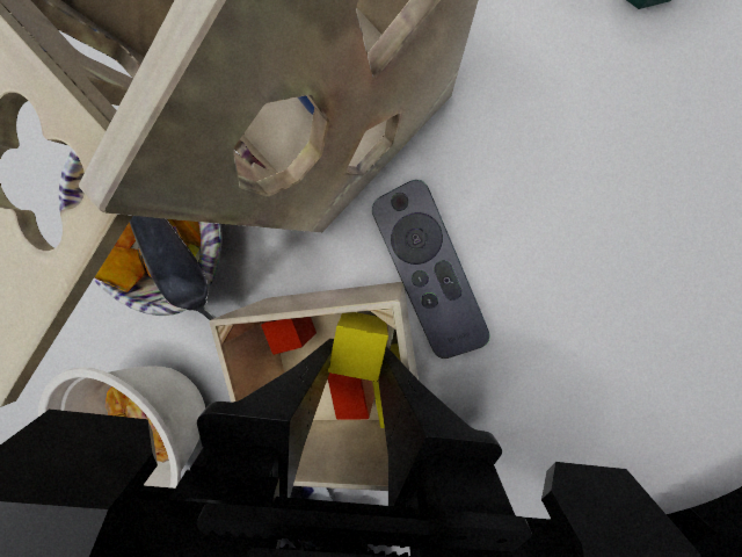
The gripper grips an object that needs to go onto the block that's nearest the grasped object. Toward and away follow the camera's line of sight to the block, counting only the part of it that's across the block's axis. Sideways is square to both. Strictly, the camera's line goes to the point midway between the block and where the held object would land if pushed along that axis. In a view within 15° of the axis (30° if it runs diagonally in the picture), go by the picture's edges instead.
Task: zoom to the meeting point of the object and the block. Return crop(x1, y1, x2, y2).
crop(300, 260, 420, 380)
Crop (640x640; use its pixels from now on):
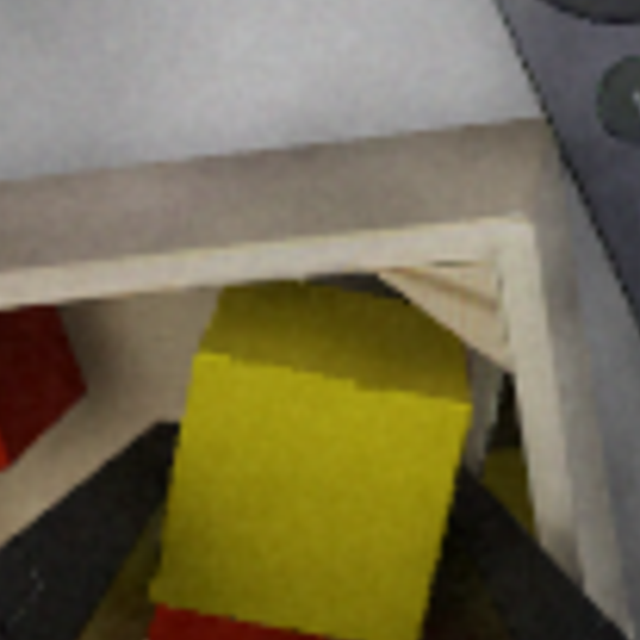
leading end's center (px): (323, 395)
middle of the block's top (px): (390, 382)
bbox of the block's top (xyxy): [270, 257, 518, 506]
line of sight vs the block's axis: 25 deg
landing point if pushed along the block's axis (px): (345, 357)
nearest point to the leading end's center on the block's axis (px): (372, 423)
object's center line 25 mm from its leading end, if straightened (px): (271, 491)

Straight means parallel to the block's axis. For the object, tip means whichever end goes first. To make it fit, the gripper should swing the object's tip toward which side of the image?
Right

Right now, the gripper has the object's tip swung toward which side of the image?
Left

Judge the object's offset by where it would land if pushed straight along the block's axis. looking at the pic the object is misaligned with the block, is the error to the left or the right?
to the left

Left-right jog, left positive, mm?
-7.1 mm
